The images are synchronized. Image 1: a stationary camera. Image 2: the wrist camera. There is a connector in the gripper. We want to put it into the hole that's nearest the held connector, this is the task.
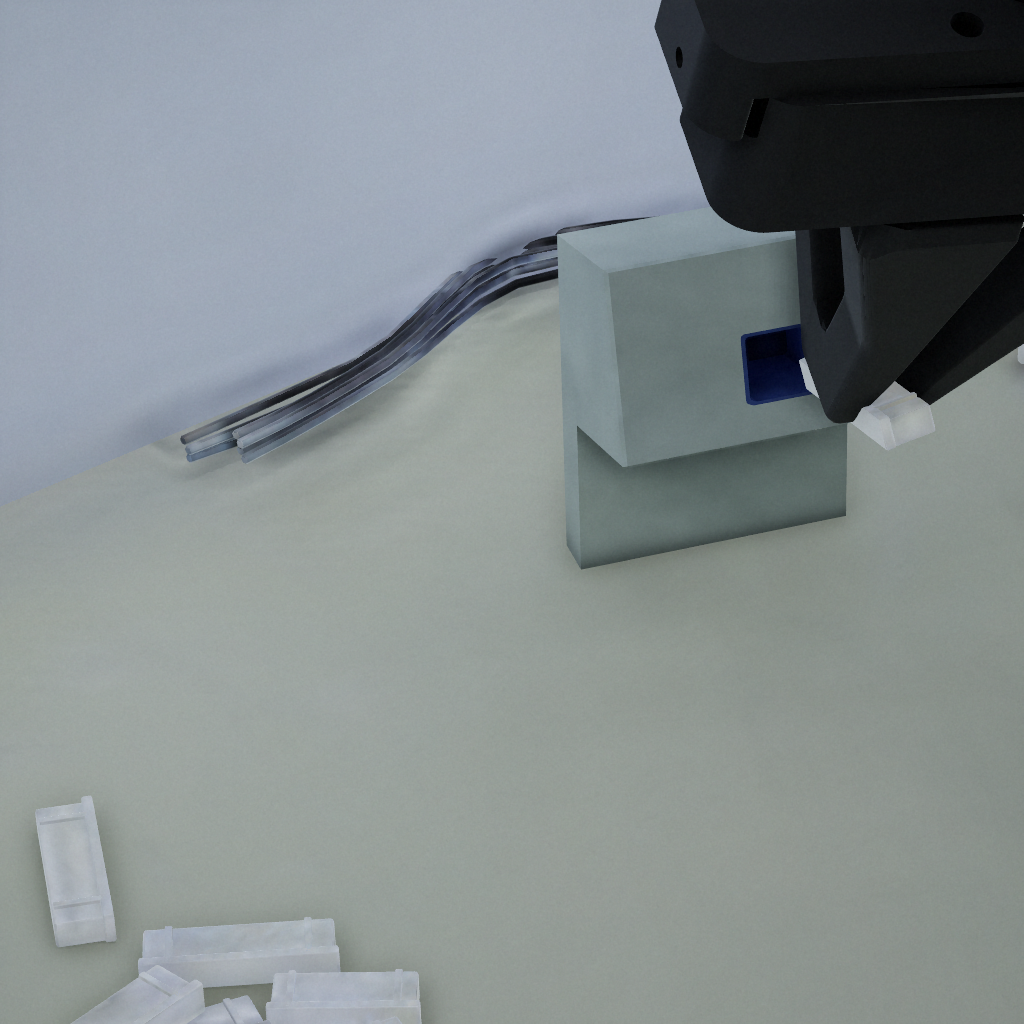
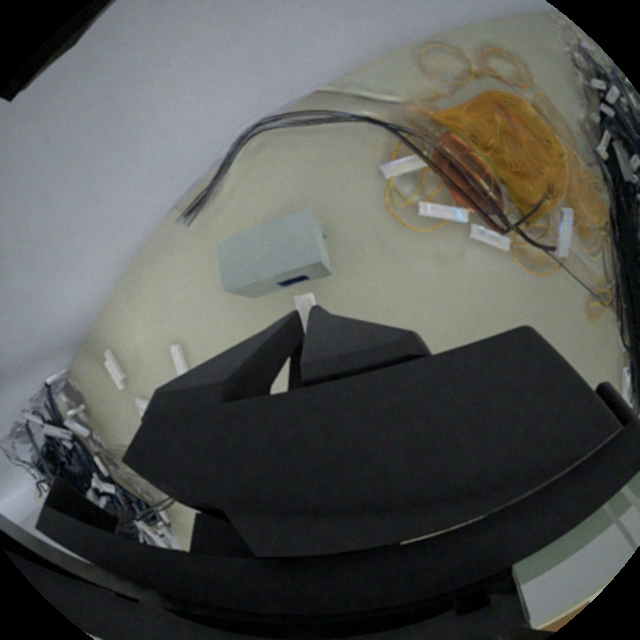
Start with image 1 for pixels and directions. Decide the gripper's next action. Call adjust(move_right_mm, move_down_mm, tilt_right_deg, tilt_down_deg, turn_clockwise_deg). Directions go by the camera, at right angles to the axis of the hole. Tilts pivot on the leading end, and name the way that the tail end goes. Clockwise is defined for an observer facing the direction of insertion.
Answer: adjust(-3.0, 1.2, 0, 0, 10)
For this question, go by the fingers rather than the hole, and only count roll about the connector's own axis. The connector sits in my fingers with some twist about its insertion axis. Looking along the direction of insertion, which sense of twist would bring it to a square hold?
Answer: Clockwise
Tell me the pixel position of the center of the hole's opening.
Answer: (789, 362)
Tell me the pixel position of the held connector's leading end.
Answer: (826, 365)
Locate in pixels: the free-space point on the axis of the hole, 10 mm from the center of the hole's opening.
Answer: (813, 380)
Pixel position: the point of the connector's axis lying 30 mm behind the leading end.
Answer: (905, 424)
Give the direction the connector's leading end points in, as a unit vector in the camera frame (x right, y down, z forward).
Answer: [-0.28, -0.30, 0.91]
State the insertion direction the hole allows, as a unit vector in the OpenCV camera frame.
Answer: [-0.28, -0.29, 0.91]
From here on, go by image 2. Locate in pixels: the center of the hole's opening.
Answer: (293, 281)
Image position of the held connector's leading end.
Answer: (303, 293)
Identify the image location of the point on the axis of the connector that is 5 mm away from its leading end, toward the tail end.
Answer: (305, 304)
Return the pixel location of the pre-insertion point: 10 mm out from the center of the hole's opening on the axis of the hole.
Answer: (298, 302)
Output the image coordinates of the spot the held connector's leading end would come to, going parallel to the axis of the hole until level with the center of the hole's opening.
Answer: (299, 278)
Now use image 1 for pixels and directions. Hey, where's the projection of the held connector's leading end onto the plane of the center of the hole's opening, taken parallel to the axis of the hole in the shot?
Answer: (808, 352)
